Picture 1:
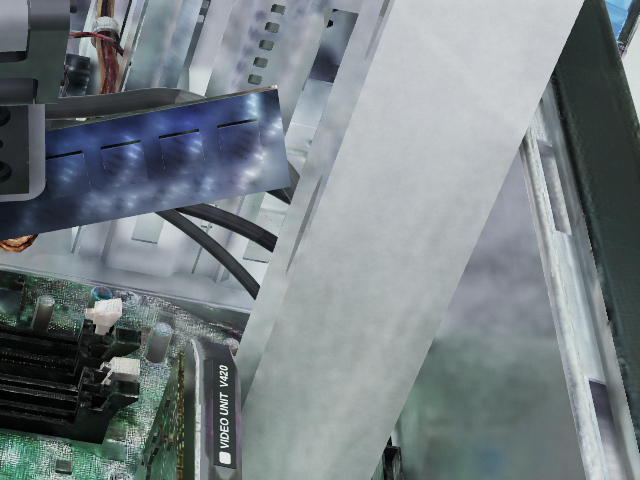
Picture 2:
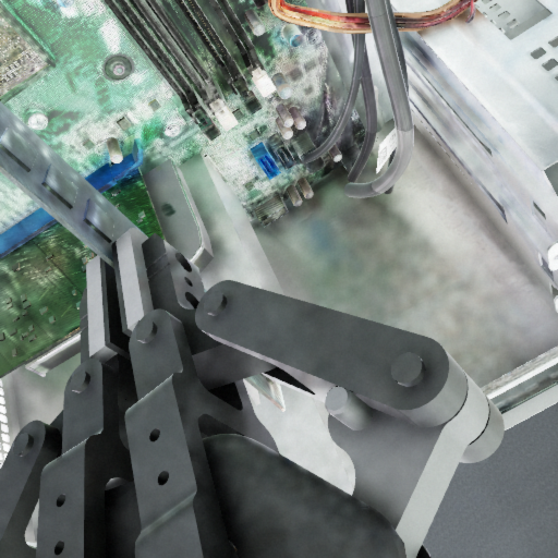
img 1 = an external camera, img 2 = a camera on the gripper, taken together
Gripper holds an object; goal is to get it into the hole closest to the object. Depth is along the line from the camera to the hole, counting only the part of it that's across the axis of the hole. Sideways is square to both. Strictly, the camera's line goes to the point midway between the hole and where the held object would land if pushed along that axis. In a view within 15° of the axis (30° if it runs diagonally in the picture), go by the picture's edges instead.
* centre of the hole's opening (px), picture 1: x=303, y=225
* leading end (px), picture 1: x=283, y=136
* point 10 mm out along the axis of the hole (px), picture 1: x=262, y=217
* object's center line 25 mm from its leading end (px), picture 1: x=178, y=156
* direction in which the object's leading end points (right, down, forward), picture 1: [0.98, -0.19, 0.07]
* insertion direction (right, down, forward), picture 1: [0.96, 0.18, 0.22]
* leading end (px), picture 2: x=277, y=379
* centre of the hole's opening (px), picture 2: x=244, y=368
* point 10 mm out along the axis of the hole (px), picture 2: x=232, y=359
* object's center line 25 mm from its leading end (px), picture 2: x=230, y=338
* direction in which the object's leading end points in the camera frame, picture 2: [0.60, 0.61, 0.51]
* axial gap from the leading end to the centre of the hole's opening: 9 mm
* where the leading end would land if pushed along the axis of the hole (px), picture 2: x=286, y=387
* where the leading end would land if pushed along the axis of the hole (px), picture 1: x=319, y=143
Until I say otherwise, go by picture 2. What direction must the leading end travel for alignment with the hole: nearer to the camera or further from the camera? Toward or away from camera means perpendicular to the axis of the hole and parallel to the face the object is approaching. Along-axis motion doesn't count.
further
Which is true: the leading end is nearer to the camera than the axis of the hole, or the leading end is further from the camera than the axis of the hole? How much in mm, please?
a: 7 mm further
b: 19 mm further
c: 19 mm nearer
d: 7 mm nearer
c
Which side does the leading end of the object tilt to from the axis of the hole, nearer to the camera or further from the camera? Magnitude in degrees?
nearer, 23 degrees
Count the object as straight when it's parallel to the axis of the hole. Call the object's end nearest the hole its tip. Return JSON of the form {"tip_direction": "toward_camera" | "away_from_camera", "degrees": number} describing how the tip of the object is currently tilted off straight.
{"tip_direction": "toward_camera", "degrees": 23}
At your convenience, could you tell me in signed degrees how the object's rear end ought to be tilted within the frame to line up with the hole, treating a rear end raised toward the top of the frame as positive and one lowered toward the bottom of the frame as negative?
-3°
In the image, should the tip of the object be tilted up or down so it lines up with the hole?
up
